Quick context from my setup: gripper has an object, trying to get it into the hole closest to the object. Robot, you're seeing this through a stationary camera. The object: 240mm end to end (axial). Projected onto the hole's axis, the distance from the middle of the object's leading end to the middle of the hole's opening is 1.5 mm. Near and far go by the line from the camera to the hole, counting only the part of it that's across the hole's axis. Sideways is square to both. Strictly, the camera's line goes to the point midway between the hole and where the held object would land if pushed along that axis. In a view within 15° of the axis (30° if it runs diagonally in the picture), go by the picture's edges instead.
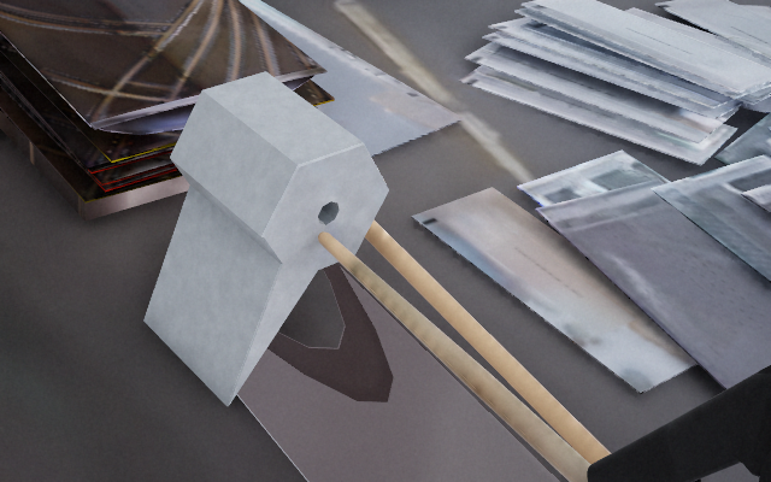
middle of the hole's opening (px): [328, 213]
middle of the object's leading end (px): [321, 235]
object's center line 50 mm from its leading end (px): [450, 353]
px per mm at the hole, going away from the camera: 2.7
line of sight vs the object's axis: 47.7 degrees
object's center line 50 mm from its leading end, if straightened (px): [461, 350]
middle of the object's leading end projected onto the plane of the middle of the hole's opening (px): [317, 232]
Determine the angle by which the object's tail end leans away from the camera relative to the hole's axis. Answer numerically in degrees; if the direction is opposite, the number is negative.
-2.8
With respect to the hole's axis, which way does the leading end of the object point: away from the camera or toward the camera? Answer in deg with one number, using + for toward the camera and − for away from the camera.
-2.8
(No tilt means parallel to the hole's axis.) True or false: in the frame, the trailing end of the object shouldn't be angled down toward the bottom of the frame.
True
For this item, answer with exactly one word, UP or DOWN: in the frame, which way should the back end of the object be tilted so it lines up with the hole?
UP
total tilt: 3.6 degrees
